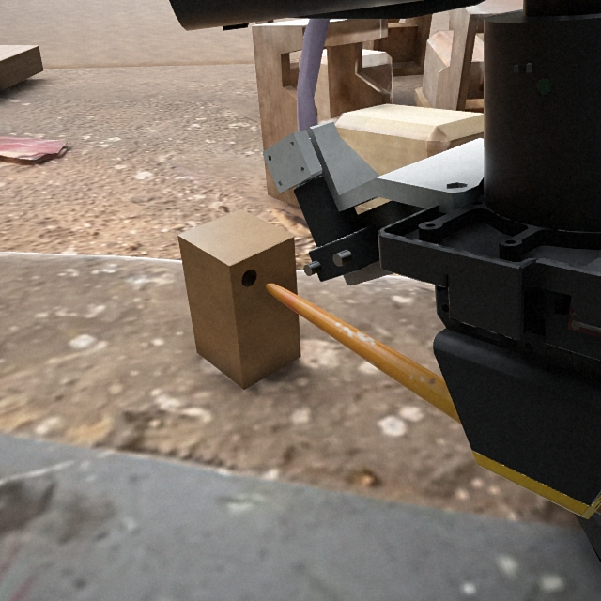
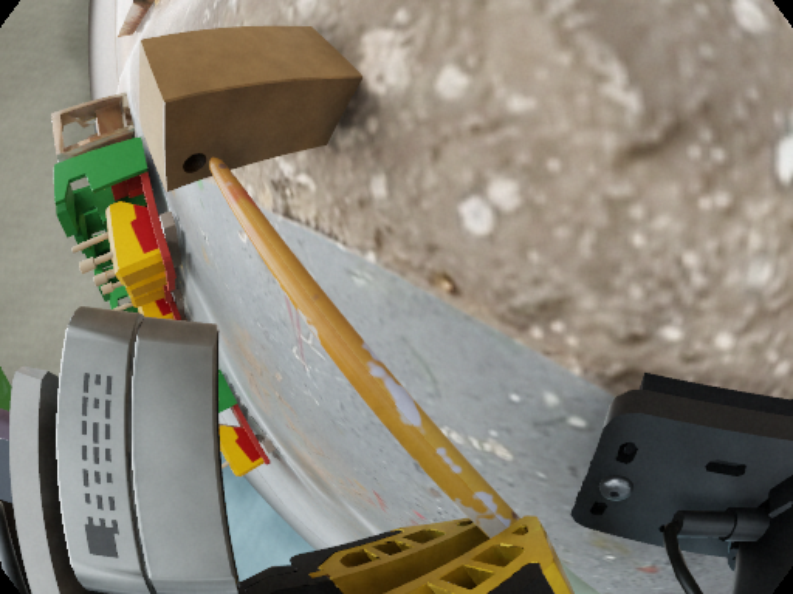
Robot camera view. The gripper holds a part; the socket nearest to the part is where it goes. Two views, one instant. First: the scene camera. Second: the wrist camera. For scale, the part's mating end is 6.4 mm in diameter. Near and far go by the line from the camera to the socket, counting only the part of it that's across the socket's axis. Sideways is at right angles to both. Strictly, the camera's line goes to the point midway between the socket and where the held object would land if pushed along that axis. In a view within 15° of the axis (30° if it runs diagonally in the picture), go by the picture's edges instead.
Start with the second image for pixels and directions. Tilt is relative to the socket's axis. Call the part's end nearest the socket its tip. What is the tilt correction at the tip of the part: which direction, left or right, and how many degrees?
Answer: Right, 3°

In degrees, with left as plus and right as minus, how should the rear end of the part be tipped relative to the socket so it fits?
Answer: +3°

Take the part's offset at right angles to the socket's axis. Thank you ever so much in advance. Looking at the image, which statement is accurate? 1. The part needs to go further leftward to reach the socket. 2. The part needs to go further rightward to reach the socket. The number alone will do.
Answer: 1

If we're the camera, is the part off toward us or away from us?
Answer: toward us

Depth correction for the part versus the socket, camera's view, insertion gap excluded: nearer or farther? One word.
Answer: farther
